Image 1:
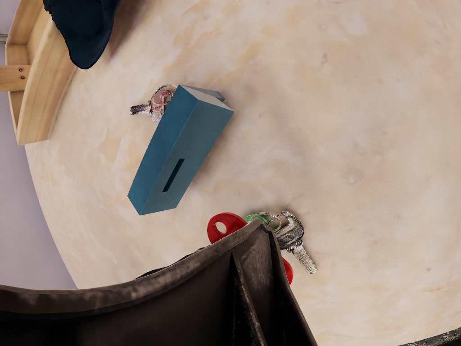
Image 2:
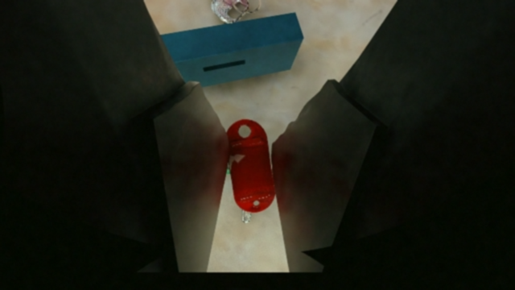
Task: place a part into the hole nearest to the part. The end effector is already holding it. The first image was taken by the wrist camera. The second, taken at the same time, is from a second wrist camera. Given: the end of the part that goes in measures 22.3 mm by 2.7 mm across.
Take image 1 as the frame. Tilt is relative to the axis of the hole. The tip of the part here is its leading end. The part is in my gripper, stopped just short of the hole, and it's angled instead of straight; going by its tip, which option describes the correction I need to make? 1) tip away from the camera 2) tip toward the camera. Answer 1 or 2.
1
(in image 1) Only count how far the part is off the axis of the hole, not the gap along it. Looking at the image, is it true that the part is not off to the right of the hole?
No
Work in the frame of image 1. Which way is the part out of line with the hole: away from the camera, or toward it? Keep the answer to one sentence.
It is out of line toward the camera.
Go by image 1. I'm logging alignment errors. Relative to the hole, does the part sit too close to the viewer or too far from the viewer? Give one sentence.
It sits too close to the viewer.
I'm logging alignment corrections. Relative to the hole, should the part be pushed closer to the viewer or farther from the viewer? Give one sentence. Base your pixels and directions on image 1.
It should be pushed farther from the viewer.
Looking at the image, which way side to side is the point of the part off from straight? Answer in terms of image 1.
Left
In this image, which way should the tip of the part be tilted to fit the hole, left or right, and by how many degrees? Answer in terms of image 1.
Right, 3 degrees
